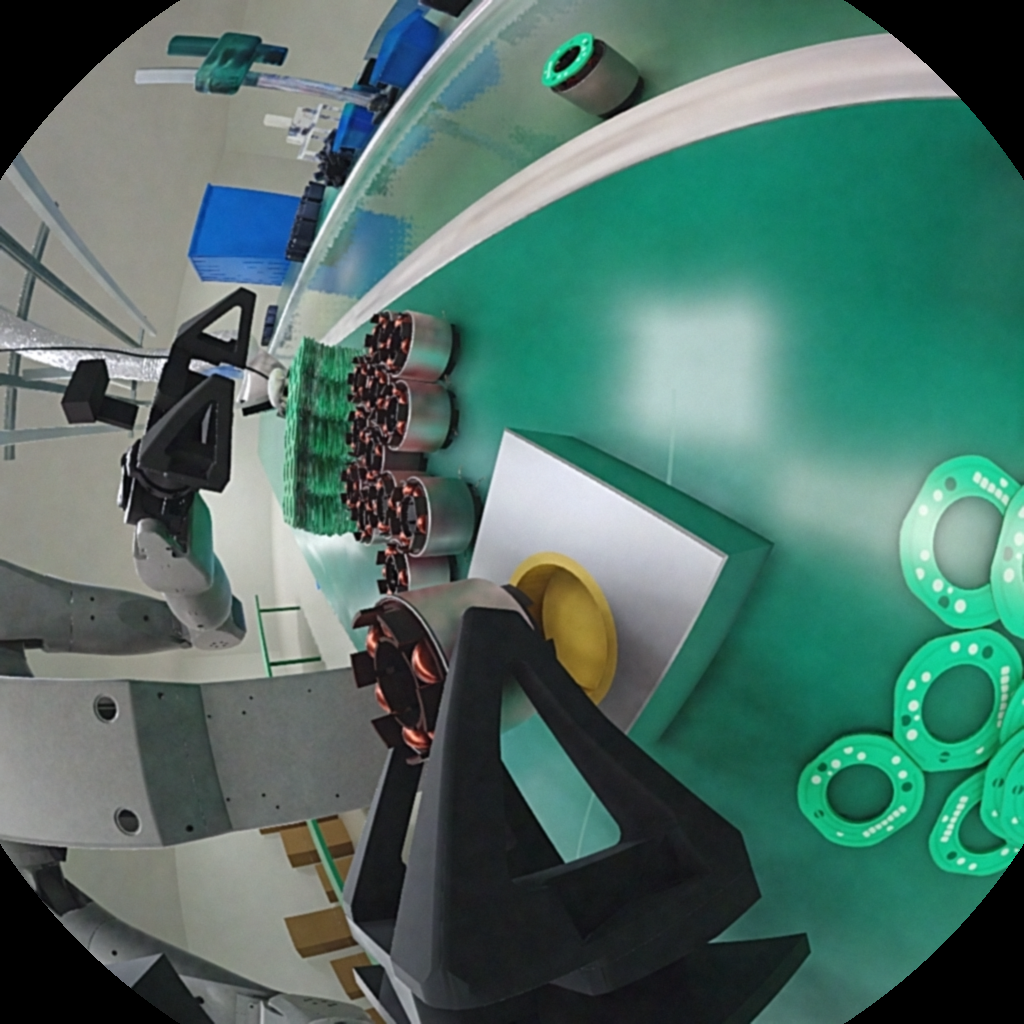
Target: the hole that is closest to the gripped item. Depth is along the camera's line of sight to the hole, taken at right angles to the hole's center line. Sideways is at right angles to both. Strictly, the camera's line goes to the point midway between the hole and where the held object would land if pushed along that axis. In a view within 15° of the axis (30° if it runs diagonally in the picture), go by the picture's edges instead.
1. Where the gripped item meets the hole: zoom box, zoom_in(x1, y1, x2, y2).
zoom_in(290, 410, 730, 850)
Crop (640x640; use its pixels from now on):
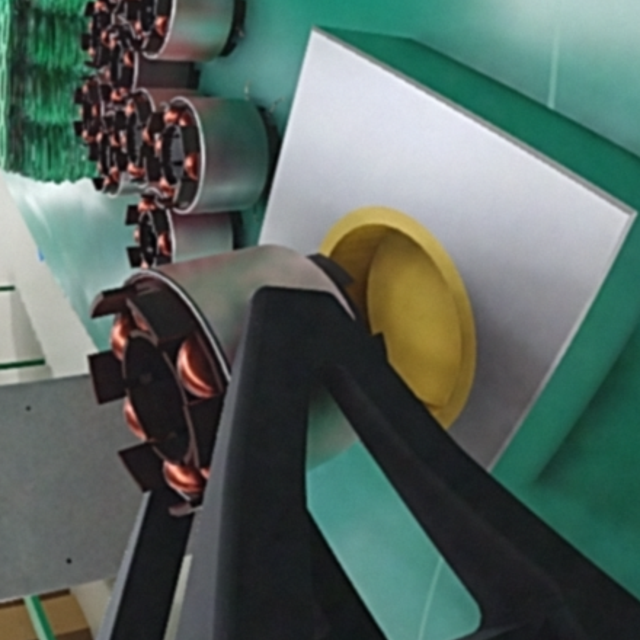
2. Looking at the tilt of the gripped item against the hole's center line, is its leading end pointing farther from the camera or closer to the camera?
Farther
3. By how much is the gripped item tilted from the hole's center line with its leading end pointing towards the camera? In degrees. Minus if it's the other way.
-5
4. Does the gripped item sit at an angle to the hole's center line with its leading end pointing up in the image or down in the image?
Up
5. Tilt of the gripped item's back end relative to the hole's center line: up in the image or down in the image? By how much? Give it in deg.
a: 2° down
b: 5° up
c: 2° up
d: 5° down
d
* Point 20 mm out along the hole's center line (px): (310, 345)
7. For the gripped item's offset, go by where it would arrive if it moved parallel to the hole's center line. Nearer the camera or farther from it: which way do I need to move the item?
Farther from it.
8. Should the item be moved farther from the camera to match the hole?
Yes
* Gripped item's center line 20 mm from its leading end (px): (234, 373)
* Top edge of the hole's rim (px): (354, 227)
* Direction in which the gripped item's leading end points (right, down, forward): [0.73, -0.07, 0.68]
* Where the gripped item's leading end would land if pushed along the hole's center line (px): (389, 325)
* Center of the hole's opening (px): (381, 327)
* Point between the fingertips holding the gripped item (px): (244, 348)
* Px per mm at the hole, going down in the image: 4.3
